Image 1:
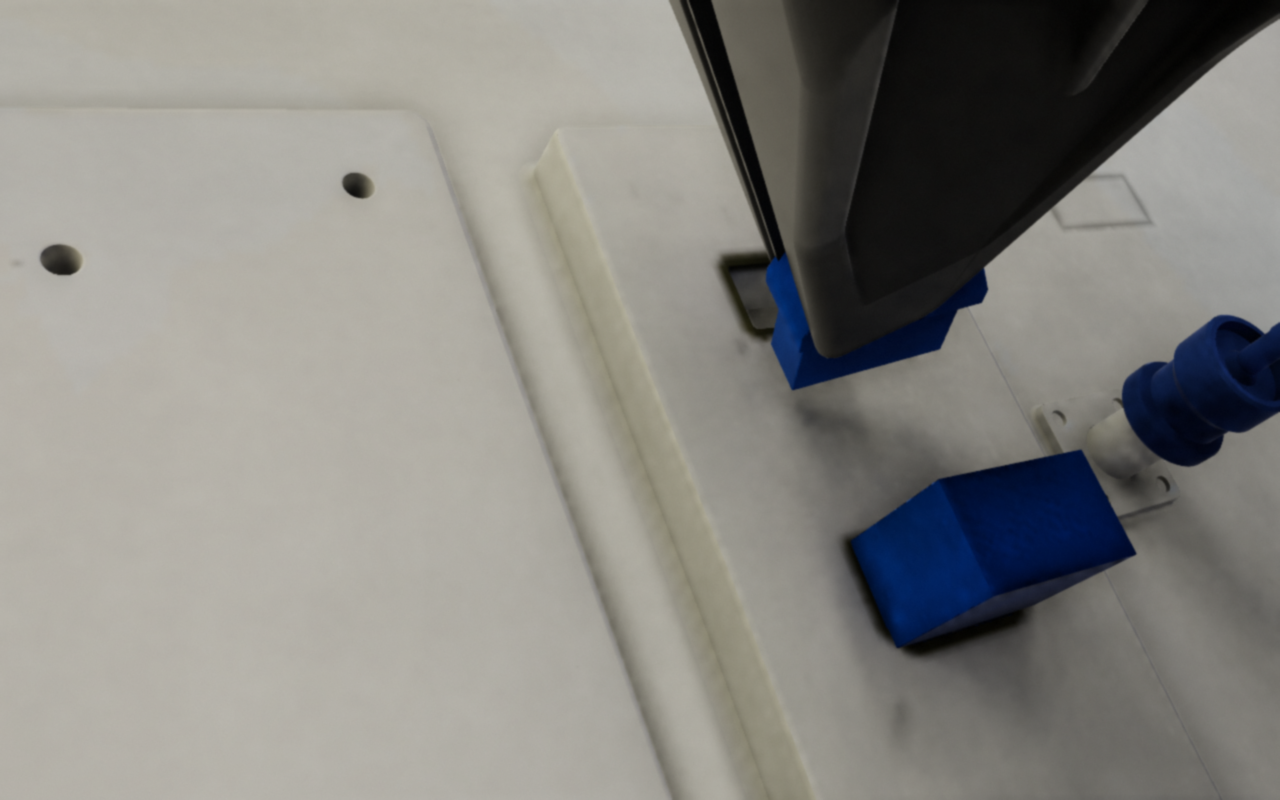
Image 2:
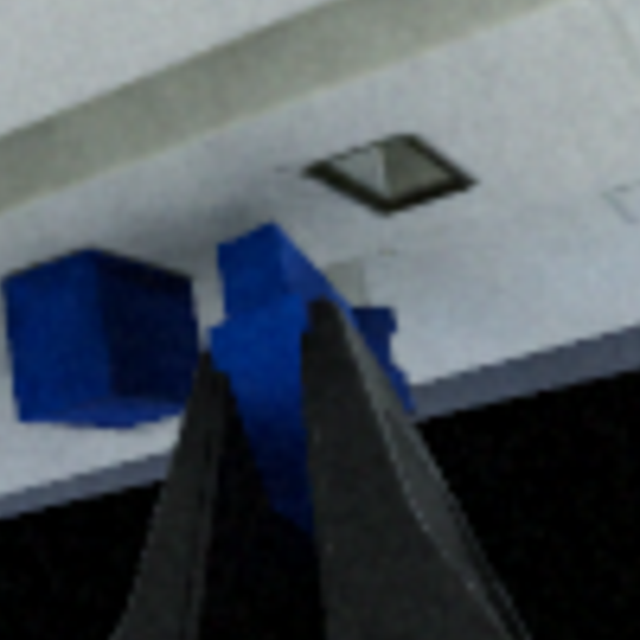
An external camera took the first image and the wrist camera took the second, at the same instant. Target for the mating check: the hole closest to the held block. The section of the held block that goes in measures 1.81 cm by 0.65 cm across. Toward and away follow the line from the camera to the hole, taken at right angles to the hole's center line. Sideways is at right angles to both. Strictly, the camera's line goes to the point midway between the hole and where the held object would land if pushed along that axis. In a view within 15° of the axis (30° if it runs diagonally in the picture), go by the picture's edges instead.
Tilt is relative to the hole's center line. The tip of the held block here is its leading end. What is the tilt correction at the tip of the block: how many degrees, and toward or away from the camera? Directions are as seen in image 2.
22° toward the camera
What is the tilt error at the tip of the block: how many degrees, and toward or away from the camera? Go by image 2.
22° away from the camera
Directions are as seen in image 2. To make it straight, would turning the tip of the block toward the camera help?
Yes
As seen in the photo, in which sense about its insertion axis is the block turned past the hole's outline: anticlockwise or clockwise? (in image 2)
clockwise
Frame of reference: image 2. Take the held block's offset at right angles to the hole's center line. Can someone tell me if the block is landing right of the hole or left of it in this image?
It's landing left of it.
